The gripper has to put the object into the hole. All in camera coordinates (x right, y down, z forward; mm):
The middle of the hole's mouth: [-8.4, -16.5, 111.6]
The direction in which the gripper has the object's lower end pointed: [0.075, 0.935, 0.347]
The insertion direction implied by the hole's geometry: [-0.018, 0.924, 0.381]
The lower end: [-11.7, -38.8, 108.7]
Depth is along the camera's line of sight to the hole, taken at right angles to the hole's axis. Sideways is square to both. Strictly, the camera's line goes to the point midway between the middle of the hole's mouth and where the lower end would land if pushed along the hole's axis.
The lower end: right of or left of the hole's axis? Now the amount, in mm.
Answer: Left, 3 mm
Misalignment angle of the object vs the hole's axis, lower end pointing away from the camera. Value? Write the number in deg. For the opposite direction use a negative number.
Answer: -3
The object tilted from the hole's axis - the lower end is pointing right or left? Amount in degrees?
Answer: Right, 5°
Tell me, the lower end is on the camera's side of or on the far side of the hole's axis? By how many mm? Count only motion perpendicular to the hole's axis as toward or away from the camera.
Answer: Far side, 6 mm
